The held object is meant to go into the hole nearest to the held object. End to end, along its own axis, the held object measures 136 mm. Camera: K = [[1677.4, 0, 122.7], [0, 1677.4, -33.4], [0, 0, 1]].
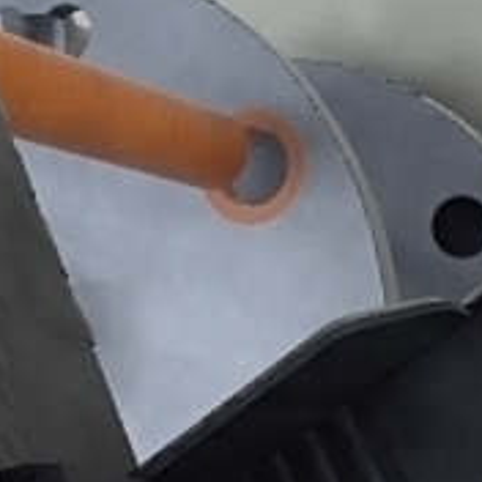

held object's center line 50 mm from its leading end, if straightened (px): [55, 105]
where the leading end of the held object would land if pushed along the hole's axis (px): [236, 158]
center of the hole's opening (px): [251, 166]
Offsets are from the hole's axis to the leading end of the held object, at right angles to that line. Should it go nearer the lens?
Yes
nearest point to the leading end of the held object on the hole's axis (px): [238, 162]
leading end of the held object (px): [223, 154]
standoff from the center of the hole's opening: 4.7 mm
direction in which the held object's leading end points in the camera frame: [0.48, 0.23, 0.85]
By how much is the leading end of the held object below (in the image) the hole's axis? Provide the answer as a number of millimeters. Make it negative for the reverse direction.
-0.6
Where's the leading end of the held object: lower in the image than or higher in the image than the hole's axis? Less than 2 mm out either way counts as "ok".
ok
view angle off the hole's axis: 26 deg
